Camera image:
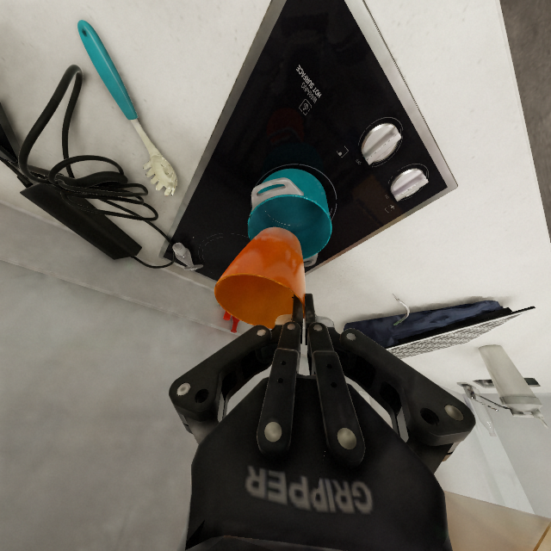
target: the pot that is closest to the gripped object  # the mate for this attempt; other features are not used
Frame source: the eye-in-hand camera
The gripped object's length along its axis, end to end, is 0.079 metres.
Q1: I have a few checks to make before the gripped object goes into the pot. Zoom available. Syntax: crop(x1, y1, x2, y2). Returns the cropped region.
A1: crop(150, 100, 450, 400)
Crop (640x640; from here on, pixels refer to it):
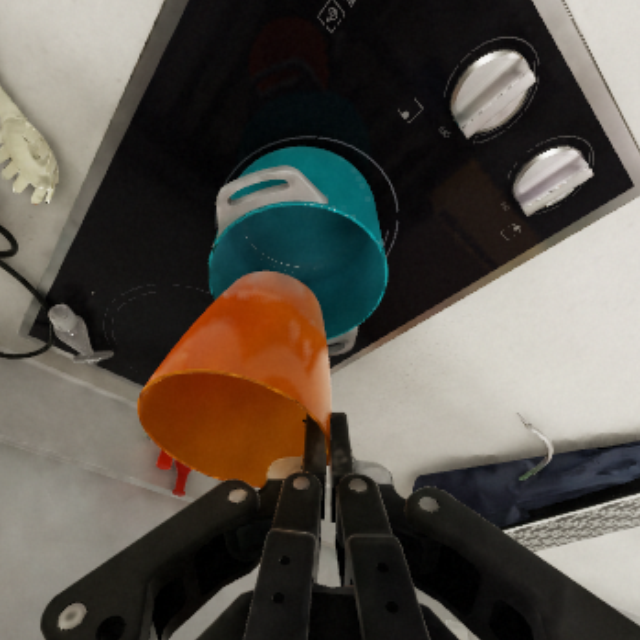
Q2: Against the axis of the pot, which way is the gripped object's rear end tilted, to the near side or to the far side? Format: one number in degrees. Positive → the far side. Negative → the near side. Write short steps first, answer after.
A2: If it were straight, the gripped object would be seen about 45° from end-on
It's seen about 41° from end-on
Its rear end leans 45 - 41 = 4° to the near side, so its leading end points to the far side
=> -4
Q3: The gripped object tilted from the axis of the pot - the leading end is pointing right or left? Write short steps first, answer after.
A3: Leading end at (273, 312)
50 mm back along its center line: (249, 383)
If it were straight, that would be at (265, 391)
The difference has a component of 16.1 px left
At about 2.26 px/mm, that's 16.1 / 2.26 = 7.1 mm
Its rear end leans asin(7.1 / 50) = 8° that way, so its leading end points right
=> right
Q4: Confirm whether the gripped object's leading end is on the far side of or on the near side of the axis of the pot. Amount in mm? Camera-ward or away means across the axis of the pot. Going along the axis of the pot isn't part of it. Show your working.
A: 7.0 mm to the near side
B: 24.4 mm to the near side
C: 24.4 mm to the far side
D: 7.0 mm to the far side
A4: Leading end at (273, 312), pot at (295, 285)
Gap along the axis ≈ 50.1 mm
Pushed straight in, it lands at (279, 251)
Its miss has a component of 32.0 px to the near side
Scale that way ≈ 1.31 px/mm
Offset = 32.0 / 1.31 = 24.4 mm
=> B
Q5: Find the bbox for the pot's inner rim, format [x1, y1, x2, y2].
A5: [209, 206, 384, 342]
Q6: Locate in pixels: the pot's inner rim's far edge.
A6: (289, 342)
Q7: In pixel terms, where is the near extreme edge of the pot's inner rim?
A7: (303, 204)
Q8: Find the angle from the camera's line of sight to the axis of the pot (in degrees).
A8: 41°
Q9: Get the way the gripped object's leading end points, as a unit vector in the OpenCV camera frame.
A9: [0.22, -0.73, 0.65]
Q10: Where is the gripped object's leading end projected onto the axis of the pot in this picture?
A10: (291, 344)
